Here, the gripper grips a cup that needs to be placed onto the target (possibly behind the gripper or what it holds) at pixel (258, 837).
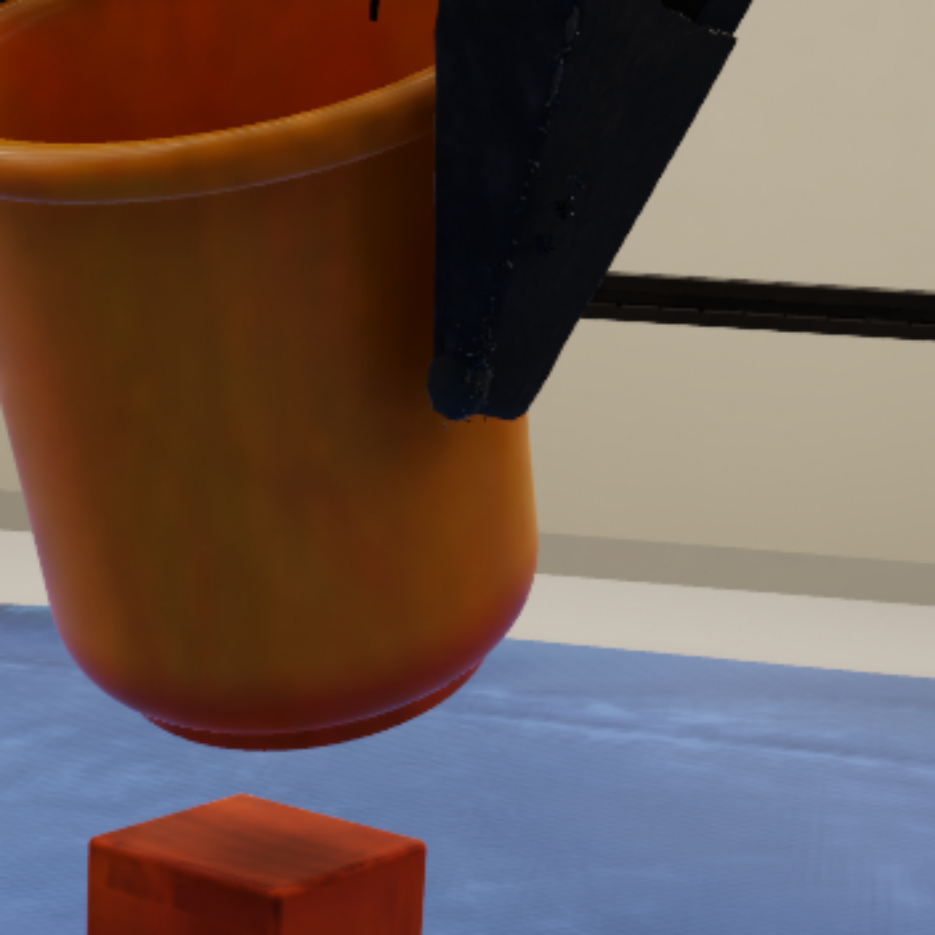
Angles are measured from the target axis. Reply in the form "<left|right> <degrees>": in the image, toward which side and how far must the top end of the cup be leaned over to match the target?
right 10.6
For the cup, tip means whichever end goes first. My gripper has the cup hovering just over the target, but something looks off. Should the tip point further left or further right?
Further left.
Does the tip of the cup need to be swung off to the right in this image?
No.
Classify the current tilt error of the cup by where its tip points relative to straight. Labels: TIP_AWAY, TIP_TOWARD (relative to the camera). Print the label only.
TIP_AWAY
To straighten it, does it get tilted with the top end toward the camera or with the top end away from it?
Top away
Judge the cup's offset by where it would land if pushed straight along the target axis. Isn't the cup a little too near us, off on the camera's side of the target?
No
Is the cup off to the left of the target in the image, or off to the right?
It's off to the right.
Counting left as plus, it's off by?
-4 mm
